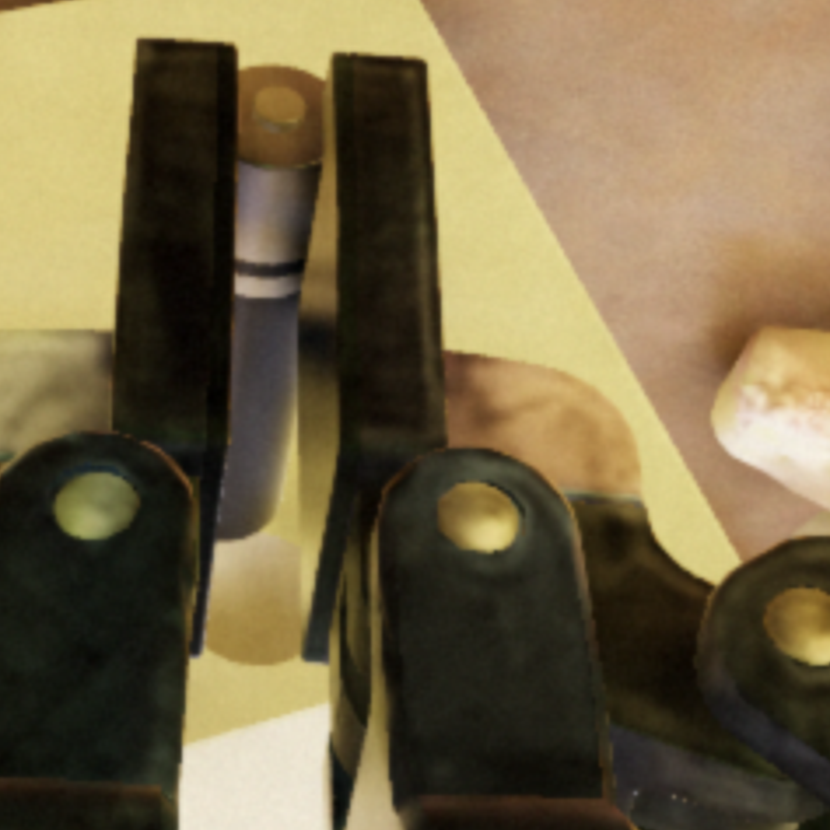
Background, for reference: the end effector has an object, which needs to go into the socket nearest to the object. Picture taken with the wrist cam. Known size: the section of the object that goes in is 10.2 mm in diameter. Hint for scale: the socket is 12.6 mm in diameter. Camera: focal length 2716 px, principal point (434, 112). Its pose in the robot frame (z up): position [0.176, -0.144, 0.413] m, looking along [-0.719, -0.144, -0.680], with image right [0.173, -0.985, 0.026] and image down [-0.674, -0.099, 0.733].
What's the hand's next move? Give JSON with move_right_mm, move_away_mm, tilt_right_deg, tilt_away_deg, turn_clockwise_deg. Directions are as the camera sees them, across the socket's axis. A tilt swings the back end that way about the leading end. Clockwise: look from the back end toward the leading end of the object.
{"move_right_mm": 4.6, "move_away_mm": -3.7, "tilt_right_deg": 2, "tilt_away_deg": -2, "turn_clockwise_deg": 0}
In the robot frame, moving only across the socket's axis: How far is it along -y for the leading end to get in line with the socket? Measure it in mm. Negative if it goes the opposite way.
4.0
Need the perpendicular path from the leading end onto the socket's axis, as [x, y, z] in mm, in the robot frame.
[0.0, -4.0, 4.4]
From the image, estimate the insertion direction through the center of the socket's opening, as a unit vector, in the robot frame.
[-1.00, 0.00, 0.00]
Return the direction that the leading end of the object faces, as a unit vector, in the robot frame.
[-1.00, -0.02, 0.03]
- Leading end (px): (218, 494)
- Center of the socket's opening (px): (254, 597)
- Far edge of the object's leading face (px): (229, 444)
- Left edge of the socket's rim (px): (178, 581)
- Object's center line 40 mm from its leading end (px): (272, 148)
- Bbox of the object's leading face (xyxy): [154, 443, 281, 546]
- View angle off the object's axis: 37.1°
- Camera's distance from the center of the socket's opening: 22.4 cm
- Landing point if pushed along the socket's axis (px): (207, 548)
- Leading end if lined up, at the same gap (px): (267, 544)
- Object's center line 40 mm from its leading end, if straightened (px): (284, 163)
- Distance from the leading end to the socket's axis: 6.0 mm
